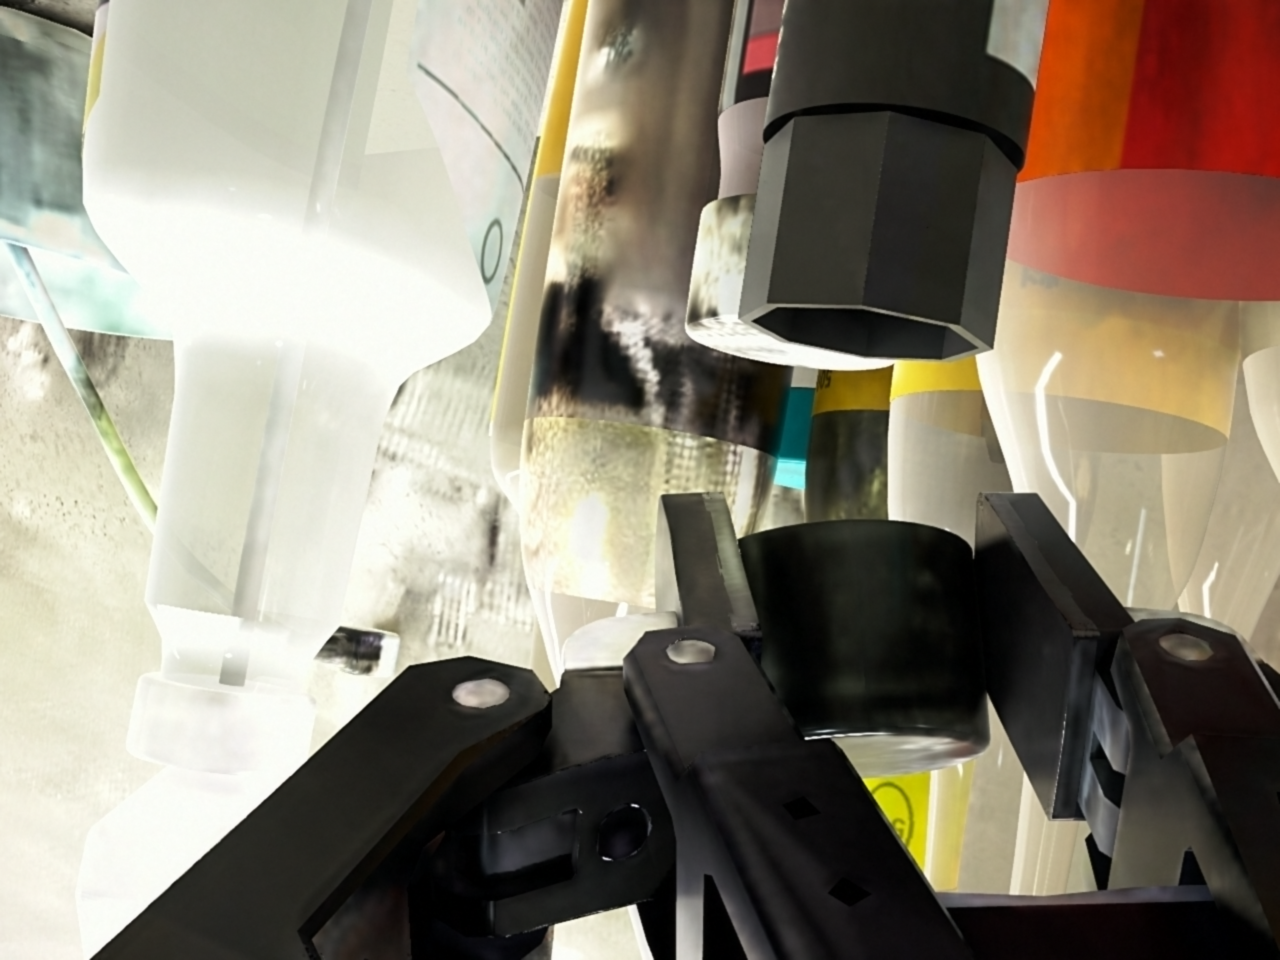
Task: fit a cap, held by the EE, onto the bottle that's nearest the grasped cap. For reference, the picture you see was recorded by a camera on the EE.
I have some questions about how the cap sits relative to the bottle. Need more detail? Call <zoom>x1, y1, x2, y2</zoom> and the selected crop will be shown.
<zoom>420, 240, 1140, 960</zoom>
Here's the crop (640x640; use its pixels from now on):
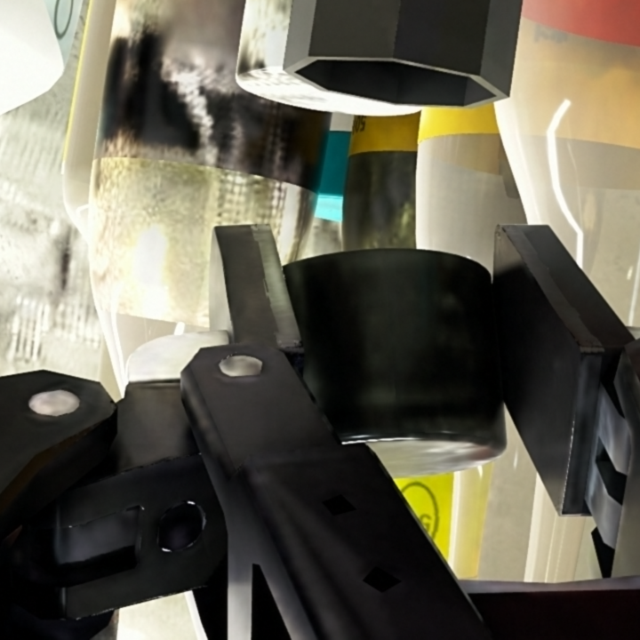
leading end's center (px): (369, 285)
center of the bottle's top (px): (393, 83)
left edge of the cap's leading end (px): (247, 292)
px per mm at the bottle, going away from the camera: 1.6
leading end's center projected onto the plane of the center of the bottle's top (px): (394, 110)
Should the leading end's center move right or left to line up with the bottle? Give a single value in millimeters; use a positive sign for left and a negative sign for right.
0.6
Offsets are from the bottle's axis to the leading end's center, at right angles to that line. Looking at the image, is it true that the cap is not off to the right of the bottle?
No
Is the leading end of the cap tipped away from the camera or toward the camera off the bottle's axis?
away
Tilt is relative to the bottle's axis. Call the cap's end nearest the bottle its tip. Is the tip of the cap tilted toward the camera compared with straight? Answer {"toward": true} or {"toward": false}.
{"toward": false}
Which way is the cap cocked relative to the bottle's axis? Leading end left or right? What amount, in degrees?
12° left
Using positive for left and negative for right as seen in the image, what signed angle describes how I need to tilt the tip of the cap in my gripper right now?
-12°
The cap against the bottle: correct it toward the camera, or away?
toward the camera
